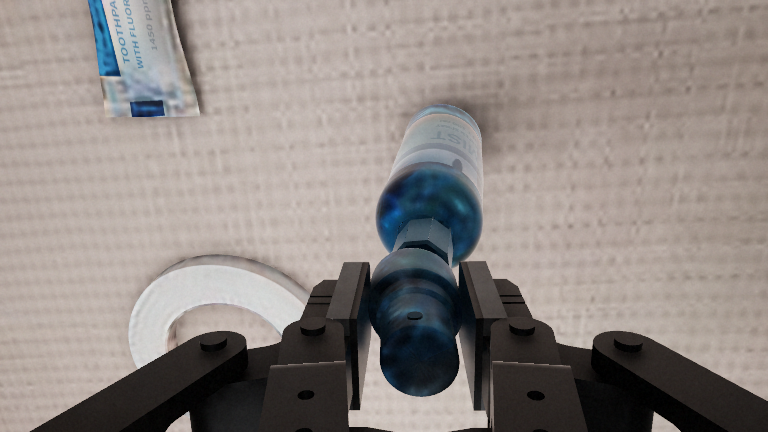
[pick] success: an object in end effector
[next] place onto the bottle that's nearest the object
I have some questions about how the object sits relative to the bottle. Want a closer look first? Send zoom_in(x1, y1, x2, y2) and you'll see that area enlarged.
zoom_in(270, 142, 560, 432)
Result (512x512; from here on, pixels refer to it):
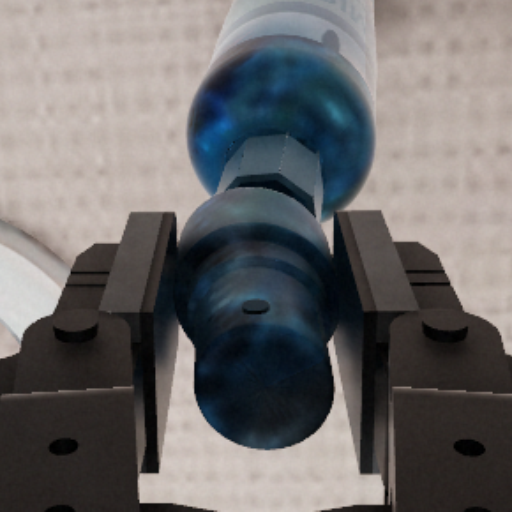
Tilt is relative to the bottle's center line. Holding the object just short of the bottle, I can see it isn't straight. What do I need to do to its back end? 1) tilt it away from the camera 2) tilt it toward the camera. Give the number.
1
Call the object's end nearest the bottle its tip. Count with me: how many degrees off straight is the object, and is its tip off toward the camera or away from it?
9.3 degrees, away from the camera.
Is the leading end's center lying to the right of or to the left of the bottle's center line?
Left
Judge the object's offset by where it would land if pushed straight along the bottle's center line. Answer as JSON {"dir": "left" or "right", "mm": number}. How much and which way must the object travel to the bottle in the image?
{"dir": "right", "mm": 0.7}
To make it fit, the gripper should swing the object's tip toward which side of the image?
Right
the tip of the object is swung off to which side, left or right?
left
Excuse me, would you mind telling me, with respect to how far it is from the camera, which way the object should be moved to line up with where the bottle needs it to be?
Farther from the camera
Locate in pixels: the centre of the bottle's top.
(265, 221)
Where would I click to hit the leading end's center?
(254, 256)
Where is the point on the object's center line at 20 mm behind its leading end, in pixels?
(254, 310)
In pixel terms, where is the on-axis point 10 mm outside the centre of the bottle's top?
(259, 250)
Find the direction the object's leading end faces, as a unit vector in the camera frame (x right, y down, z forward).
[0.04, -0.27, 0.96]
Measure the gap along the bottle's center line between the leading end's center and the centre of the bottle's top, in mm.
15.2 mm
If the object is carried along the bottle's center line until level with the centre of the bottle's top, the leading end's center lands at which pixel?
(262, 212)
